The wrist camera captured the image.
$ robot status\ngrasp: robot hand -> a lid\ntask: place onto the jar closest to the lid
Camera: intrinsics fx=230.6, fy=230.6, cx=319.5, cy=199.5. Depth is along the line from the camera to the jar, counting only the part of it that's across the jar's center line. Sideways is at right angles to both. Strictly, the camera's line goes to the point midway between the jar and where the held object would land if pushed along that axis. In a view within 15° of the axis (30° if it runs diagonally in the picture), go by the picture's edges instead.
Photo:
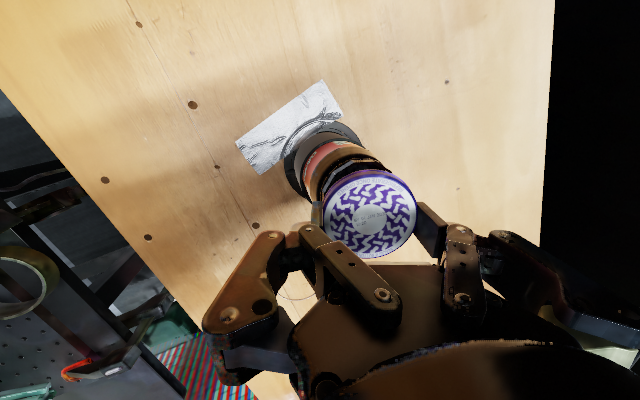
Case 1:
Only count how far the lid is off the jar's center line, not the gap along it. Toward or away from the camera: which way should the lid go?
Toward the camera
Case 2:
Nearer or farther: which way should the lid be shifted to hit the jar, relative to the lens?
Nearer
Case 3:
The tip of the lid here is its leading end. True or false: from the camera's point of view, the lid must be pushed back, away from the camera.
False
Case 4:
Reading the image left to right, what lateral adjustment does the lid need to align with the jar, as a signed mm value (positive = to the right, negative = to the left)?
+4.3 mm
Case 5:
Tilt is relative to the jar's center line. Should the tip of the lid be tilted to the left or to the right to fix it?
The tip should be tilted to the left.
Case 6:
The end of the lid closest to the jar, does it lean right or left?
It leans right.
